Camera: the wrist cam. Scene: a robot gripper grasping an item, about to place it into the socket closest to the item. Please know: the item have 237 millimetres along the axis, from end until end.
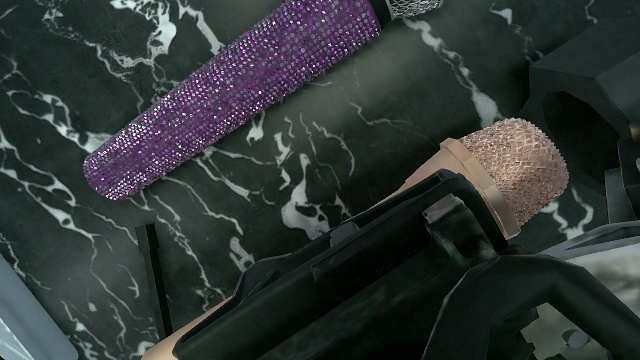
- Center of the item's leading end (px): (544, 148)
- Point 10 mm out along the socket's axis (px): (561, 152)
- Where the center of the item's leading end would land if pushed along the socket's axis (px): (583, 125)
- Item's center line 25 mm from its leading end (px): (491, 179)
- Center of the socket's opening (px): (583, 140)
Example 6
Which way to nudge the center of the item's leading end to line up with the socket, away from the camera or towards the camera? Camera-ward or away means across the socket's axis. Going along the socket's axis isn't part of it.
Away
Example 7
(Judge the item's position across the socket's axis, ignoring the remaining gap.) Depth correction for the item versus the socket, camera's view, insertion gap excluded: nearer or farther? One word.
farther
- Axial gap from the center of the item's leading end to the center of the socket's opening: 17.4 mm
